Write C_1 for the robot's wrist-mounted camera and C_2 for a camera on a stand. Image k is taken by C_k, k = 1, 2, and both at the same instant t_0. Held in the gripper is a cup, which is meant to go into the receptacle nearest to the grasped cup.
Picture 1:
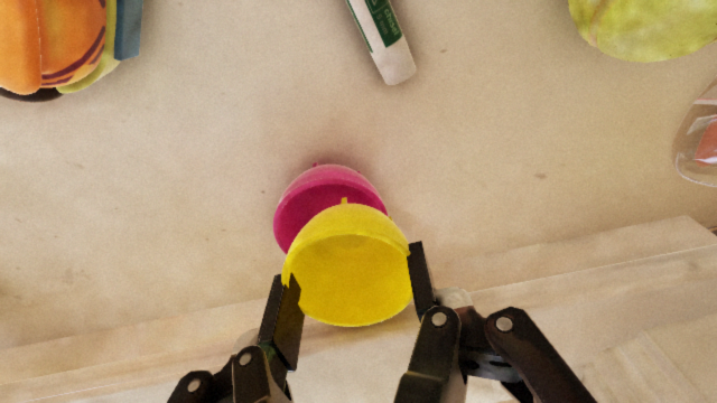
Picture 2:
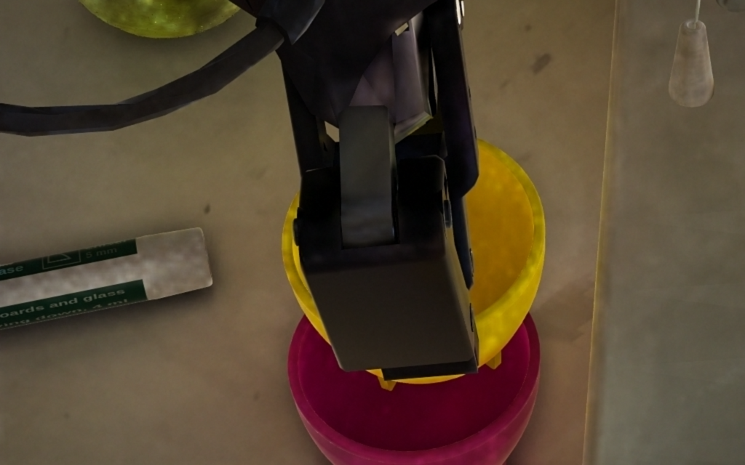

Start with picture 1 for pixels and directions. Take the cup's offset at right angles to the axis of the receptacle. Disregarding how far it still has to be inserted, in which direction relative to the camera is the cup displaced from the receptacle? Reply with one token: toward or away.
away
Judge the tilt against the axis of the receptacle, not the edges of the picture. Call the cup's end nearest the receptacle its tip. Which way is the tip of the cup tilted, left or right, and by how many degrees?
Right, 4.5 degrees
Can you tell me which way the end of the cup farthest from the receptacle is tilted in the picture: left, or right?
Left
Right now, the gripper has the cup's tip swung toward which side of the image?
Right
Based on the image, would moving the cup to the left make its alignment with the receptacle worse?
No
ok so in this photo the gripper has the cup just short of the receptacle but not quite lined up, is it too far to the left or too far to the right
too far to the right
